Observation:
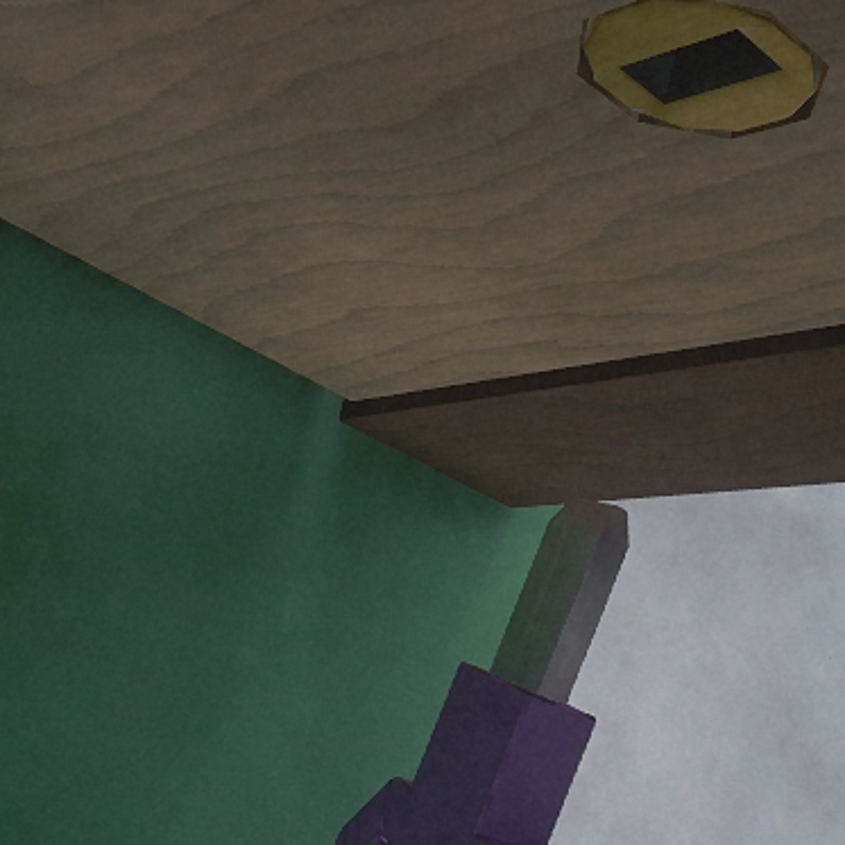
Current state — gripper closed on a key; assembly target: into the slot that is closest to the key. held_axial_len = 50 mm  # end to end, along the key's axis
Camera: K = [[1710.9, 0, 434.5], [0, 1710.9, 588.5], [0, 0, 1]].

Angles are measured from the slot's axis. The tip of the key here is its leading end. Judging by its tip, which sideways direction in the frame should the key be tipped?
Left
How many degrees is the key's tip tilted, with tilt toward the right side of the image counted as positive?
9°
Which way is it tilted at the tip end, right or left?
right
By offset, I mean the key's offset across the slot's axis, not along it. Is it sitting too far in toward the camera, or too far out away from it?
Too far out away from it
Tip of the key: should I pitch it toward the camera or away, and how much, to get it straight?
Away, 11°
